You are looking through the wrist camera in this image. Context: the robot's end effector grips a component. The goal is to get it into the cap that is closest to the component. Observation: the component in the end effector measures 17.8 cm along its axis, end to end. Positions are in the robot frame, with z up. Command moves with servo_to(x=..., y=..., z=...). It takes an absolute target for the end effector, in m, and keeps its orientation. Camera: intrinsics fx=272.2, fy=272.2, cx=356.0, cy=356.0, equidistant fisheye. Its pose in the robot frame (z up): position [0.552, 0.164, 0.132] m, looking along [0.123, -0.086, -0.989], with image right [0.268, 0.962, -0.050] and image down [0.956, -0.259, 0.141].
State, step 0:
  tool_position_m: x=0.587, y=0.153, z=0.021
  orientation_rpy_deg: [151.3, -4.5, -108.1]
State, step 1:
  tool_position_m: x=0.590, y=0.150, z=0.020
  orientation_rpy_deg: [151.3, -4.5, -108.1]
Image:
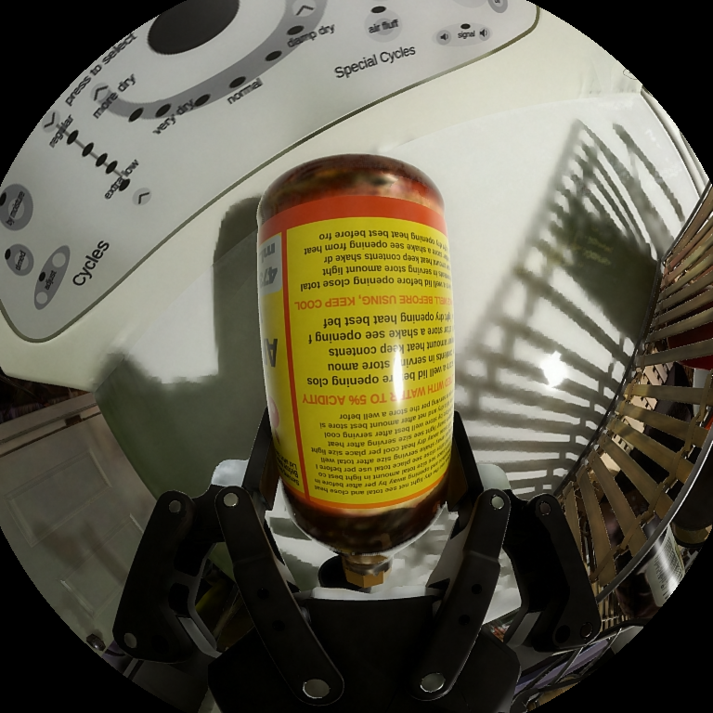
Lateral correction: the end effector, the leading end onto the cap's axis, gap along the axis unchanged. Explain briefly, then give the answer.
Now at x=0.590, y=0.150, z=0.020
Move by x=-0.003, y=-0.013, z=-0.003
x: 0.590 - 0.003 = 0.587
y: 0.150 - 0.013 = 0.137
z: 0.020 - 0.003 = 0.017
Final answer: servo_to(x=0.587, y=0.137, z=0.017)
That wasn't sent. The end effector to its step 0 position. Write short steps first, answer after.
Now at x=0.590, y=0.150, z=0.020
Move by x=-0.003, y=0.003, z=0.001
x: 0.590 - 0.003 = 0.587
y: 0.150 + 0.003 = 0.153
z: 0.020 + 0.001 = 0.021
Final answer: servo_to(x=0.587, y=0.153, z=0.021)
